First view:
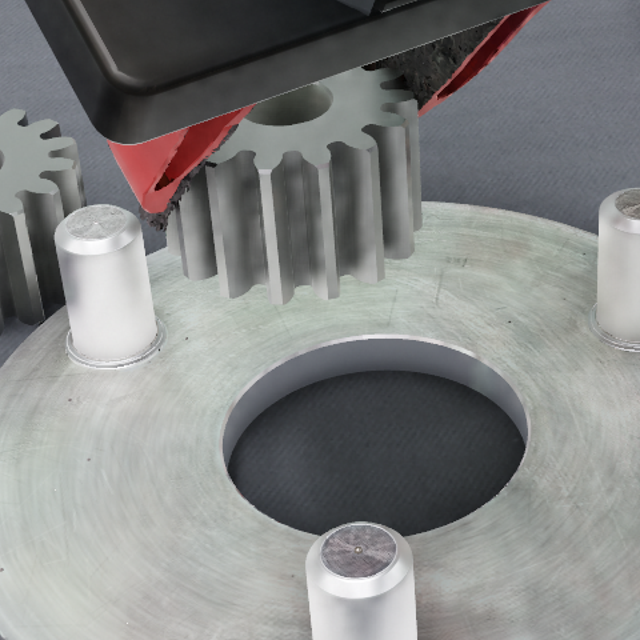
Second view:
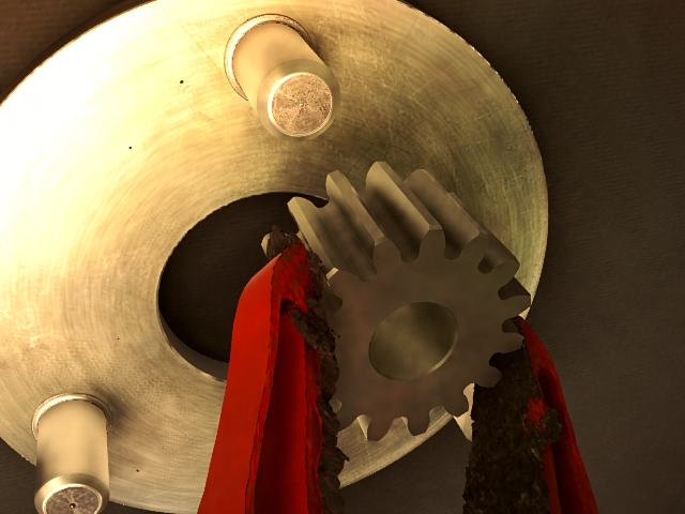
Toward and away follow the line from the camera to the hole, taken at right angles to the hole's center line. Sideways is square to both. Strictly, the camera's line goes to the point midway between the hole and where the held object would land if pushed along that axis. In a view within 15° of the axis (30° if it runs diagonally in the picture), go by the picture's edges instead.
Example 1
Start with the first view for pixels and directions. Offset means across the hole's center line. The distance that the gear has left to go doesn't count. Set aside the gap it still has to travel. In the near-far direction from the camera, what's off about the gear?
It's too far from the camera.
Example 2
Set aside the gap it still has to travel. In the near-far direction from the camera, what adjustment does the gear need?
Move it nearer the camera.
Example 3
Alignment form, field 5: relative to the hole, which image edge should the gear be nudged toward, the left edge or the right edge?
Right edge
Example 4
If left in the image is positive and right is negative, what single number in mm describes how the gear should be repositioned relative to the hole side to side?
-11 mm
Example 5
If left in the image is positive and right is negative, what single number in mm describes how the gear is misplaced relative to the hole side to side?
+11 mm
